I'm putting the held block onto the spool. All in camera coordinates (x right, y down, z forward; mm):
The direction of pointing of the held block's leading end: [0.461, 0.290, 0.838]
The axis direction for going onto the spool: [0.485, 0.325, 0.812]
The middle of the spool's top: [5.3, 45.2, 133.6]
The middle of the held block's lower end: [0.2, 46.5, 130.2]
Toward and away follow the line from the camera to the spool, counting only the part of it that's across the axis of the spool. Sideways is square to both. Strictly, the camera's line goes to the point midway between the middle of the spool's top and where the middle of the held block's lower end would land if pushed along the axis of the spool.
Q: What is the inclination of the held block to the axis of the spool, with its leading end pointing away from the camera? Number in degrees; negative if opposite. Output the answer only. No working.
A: 2
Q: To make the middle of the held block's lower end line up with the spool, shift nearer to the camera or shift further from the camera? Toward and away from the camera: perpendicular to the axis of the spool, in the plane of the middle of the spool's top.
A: Nearer
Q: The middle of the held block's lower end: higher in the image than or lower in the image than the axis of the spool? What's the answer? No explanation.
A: Lower
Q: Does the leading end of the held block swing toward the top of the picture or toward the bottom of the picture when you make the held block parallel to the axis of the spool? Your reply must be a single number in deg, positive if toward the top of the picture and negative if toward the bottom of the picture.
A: -2
